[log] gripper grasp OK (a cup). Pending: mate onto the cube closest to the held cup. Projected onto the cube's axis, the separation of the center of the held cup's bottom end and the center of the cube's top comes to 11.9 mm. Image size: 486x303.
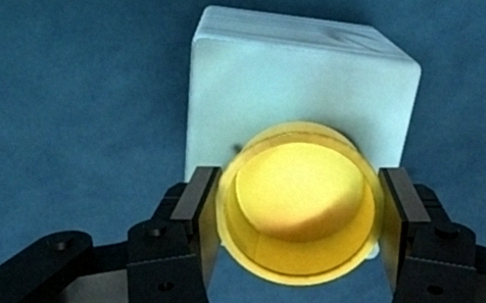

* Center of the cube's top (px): [295, 160]
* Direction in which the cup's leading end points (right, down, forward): [0.03, -0.43, 0.90]
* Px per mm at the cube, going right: 3.1
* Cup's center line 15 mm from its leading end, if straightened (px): [304, 208]
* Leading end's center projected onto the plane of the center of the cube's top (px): [295, 170]
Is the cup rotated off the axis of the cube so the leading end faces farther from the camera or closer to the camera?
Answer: Farther
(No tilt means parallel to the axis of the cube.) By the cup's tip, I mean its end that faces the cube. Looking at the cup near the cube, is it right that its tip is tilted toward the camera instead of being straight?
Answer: No
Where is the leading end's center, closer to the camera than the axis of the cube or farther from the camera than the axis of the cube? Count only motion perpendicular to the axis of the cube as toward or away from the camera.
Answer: Farther
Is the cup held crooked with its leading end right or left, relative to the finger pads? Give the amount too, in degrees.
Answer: 0°
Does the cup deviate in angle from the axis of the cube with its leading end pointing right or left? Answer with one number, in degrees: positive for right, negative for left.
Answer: 5
